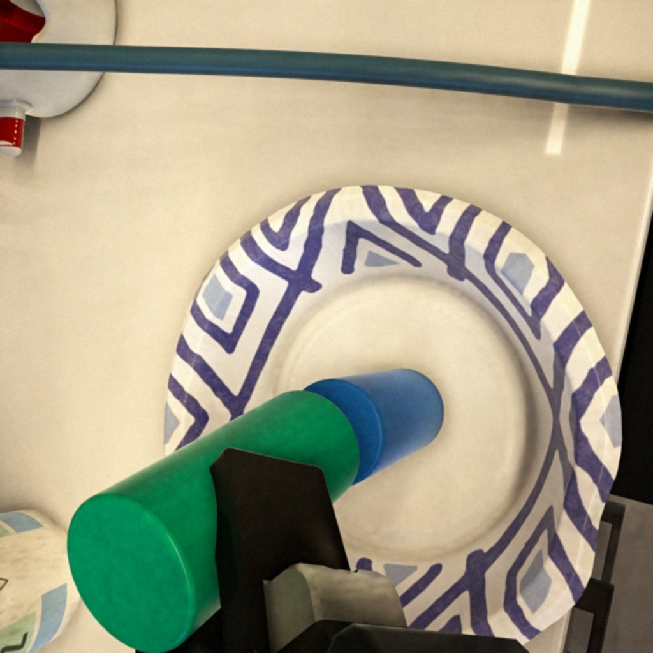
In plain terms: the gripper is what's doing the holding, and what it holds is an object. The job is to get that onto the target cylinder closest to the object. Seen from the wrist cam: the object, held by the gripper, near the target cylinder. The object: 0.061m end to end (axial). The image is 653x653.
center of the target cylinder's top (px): (331, 433)
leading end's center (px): (308, 445)
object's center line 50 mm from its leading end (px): (168, 545)
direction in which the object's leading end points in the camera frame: [0.47, -0.20, 0.86]
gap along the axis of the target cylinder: 17.7 mm
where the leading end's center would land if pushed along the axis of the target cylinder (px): (338, 435)
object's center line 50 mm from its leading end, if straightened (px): (178, 487)
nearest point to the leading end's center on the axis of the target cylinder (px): (300, 443)
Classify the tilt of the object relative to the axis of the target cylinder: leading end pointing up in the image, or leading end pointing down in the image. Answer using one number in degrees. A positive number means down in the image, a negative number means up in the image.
-11
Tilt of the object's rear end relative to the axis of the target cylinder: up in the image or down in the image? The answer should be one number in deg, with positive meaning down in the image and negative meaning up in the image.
11
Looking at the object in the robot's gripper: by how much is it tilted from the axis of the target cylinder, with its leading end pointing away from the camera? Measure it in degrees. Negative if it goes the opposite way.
-8
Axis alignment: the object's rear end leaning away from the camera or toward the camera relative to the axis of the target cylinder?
away
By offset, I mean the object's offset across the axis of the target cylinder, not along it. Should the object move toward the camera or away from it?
away
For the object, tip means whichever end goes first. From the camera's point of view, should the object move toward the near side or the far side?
Toward the far side.
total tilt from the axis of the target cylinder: 13°
